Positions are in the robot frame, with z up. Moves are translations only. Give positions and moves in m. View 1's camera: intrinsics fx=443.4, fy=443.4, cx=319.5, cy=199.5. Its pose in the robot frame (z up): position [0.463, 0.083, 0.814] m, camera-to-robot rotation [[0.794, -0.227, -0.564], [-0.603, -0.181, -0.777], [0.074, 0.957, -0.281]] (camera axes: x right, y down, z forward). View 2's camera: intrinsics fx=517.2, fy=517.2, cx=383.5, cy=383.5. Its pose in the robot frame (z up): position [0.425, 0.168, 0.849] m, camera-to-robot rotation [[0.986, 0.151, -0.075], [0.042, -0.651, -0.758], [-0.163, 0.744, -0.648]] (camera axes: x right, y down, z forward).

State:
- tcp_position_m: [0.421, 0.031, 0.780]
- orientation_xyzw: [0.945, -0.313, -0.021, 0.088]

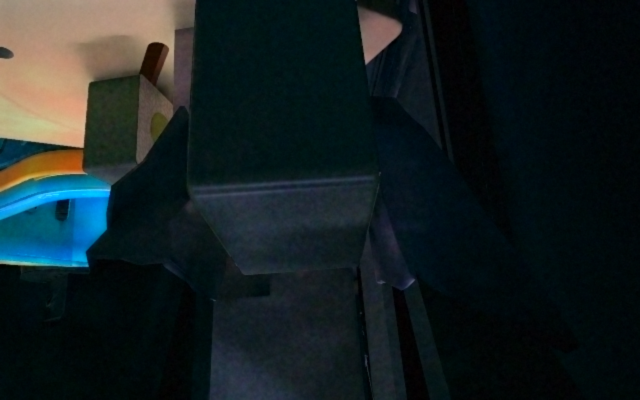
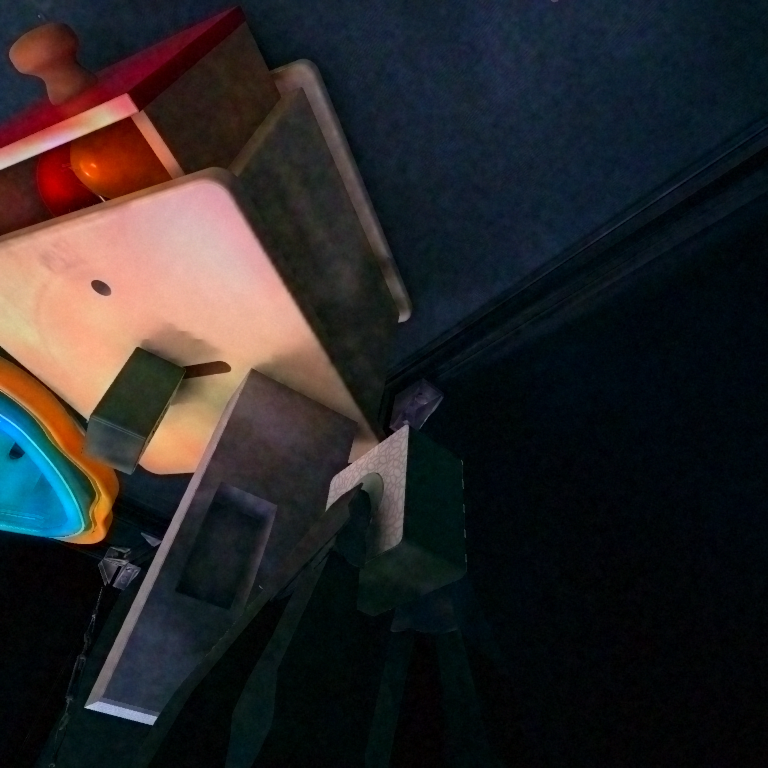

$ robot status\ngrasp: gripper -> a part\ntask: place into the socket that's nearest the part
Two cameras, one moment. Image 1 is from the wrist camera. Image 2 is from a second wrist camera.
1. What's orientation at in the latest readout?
[0.945, -0.313, -0.021, 0.088]
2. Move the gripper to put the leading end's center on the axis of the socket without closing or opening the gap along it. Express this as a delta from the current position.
[-0.023, 0.013, -0.001]
